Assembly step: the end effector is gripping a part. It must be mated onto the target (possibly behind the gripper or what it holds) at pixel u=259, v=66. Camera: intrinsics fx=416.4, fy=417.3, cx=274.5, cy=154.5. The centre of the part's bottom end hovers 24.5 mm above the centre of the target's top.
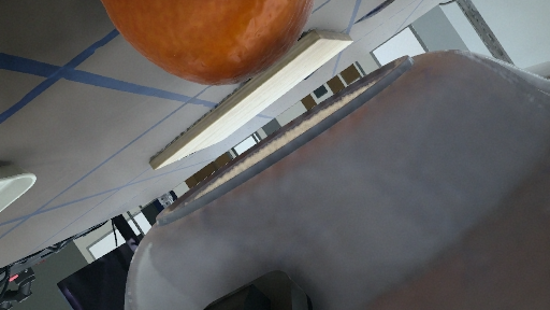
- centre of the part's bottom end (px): [278, 135]
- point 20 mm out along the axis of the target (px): [290, 112]
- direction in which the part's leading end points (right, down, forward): [-0.54, -0.84, -0.09]
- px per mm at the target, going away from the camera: 0.5
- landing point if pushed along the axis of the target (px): [240, 79]
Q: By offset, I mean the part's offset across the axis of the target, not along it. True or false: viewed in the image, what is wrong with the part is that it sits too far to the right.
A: False
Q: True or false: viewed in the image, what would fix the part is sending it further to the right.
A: True
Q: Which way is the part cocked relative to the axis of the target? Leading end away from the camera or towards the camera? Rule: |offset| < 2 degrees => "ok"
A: towards
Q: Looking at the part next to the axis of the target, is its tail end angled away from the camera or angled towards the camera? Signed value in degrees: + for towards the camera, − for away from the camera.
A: -5
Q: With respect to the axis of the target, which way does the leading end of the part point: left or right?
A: right
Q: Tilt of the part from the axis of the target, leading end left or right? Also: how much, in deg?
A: right, 2 degrees
